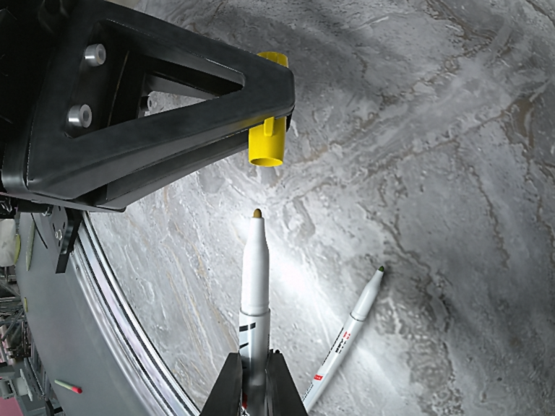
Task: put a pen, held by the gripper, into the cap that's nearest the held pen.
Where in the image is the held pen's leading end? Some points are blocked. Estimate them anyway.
(257, 208)
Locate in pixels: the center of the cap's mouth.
(266, 162)
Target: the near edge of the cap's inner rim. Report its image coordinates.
(266, 158)
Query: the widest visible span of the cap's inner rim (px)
30 px
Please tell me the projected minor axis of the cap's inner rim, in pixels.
8 px
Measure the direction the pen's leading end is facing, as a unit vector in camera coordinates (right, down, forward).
[0.04, -1.00, -0.06]
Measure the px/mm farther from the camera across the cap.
0.8
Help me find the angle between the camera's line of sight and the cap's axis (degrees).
75°
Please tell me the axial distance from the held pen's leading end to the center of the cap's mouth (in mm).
15 mm
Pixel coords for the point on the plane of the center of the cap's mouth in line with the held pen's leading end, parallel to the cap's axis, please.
(260, 159)
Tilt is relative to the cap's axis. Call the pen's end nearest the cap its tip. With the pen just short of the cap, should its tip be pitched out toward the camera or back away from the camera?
Back away from the camera
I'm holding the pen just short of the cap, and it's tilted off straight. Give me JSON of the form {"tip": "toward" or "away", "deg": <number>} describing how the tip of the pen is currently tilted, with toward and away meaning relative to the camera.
{"tip": "toward", "deg": 9}
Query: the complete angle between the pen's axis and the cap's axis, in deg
9°
